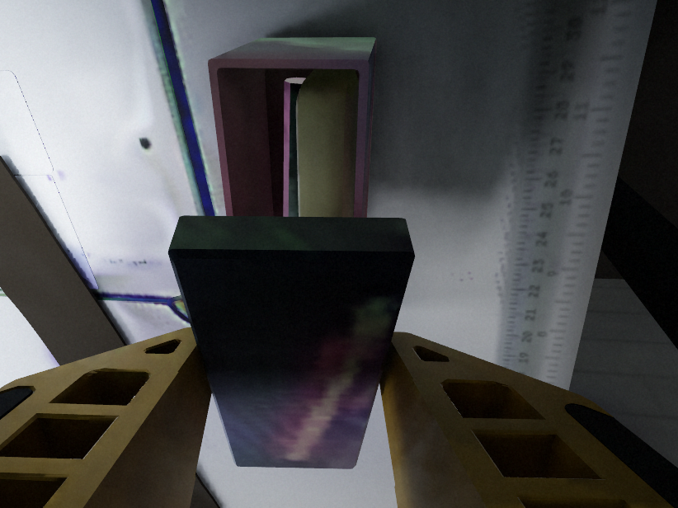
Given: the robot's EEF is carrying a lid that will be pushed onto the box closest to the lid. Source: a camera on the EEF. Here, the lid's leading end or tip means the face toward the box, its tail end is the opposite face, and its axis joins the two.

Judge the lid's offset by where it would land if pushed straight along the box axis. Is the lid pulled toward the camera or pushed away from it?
pushed

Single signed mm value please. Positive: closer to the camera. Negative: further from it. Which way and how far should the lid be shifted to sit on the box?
18

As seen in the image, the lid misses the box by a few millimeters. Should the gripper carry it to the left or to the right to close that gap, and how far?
To the left, 8 mm

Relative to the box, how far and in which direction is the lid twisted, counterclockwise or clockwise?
It's twisted 3° clockwise.

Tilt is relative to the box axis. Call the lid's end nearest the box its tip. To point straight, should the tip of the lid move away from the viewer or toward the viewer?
away

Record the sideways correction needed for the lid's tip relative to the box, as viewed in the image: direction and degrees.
Right, 14°

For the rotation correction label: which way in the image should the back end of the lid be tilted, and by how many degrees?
Left, 14°
